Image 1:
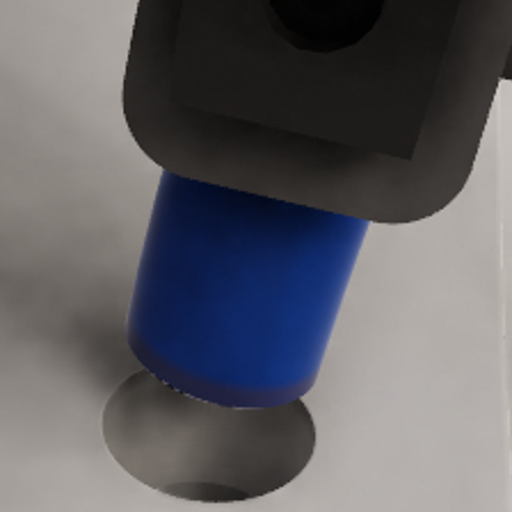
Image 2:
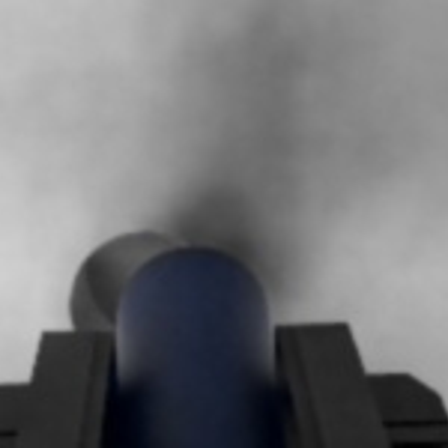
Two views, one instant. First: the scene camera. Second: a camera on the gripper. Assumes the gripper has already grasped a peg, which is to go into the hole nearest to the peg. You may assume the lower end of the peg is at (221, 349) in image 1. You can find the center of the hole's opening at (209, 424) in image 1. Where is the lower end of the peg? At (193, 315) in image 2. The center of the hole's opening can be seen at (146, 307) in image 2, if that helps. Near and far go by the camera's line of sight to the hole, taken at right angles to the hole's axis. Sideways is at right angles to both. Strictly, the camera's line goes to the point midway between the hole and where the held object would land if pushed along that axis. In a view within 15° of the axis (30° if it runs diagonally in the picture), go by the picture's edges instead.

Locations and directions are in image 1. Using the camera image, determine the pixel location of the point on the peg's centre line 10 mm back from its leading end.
(252, 239)

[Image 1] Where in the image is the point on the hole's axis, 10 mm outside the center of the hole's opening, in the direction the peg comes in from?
(218, 316)

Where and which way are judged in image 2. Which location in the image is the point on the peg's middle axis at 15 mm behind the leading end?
(196, 383)

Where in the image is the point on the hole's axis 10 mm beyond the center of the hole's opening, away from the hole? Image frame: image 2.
(137, 337)

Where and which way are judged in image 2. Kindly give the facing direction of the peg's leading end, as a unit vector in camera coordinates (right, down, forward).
[0.02, -0.21, 0.98]

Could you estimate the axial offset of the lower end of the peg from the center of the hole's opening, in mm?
3.3

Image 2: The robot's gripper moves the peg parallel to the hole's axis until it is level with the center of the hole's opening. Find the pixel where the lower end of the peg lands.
(195, 305)

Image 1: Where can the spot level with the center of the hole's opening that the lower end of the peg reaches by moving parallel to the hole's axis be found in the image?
(218, 382)

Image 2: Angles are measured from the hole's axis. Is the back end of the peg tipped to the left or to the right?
right

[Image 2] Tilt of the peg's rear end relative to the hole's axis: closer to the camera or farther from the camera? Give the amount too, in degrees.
7 deg farther

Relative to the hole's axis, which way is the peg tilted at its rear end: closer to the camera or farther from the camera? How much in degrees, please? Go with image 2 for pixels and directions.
7 deg farther

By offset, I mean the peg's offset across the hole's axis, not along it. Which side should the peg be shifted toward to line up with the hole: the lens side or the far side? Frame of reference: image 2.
the far side

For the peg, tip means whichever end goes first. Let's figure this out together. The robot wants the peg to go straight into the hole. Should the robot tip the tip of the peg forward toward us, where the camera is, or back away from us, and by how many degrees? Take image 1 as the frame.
Back away from us, 3 degrees.

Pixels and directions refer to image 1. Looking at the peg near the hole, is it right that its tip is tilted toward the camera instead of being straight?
Yes
